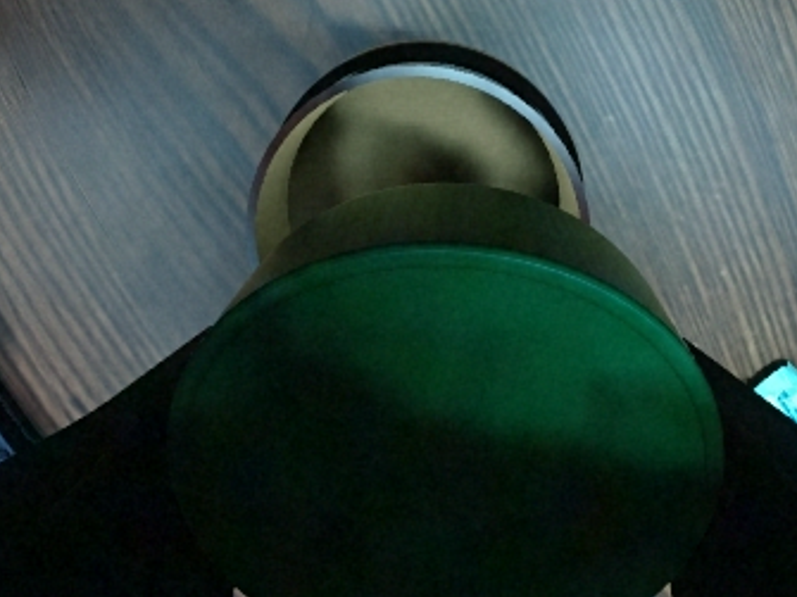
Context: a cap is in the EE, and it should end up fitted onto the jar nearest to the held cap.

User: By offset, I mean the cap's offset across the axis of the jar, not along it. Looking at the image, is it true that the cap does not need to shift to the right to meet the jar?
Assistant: Yes

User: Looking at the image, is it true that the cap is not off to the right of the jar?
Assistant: No

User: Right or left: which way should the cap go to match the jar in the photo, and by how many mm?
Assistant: Left, 7.0 mm

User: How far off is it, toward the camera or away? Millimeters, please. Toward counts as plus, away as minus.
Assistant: -17.7 mm

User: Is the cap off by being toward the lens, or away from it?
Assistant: Away from the lens, 17.7 mm.
